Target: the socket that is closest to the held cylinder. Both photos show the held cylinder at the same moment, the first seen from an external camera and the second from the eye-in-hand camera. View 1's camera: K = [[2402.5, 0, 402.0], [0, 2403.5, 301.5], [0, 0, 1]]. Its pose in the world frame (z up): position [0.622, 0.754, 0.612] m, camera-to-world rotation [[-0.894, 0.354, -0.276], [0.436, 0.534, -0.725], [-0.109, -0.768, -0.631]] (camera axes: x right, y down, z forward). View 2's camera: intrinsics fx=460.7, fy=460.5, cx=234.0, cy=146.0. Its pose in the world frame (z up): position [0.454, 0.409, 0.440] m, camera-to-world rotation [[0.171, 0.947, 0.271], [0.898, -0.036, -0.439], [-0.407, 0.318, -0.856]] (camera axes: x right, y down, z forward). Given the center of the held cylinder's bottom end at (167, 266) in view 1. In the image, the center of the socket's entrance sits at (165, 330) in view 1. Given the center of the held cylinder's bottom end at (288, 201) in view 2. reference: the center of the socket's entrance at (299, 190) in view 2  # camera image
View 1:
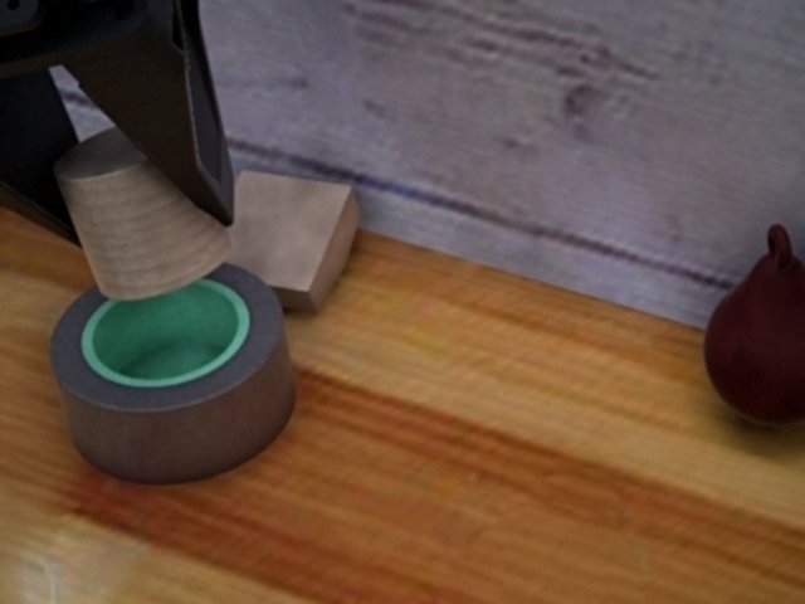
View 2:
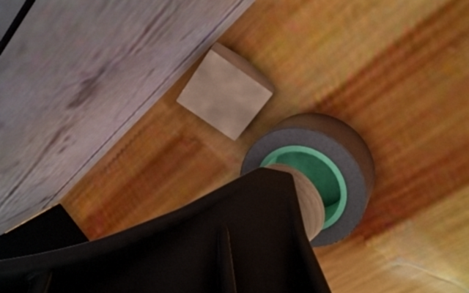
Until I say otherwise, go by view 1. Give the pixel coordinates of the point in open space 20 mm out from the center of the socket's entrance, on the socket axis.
(149, 259)

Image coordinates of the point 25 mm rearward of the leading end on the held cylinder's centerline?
(127, 162)

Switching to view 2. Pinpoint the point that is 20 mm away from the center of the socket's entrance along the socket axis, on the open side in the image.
(283, 212)

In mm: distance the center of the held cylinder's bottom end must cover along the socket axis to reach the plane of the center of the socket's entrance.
18 mm

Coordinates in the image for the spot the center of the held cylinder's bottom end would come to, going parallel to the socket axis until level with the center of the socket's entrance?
(302, 182)

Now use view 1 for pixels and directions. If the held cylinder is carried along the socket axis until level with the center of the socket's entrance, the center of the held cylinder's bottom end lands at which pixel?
(181, 329)

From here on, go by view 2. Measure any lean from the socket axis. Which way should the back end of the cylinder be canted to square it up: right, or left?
It should be canted right.

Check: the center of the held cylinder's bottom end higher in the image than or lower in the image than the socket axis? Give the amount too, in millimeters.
higher, 3 mm

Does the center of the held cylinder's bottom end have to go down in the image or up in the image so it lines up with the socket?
down

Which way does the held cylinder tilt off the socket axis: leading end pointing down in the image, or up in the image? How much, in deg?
up, 7°

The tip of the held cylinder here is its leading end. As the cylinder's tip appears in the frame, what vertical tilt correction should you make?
Tip tilted down
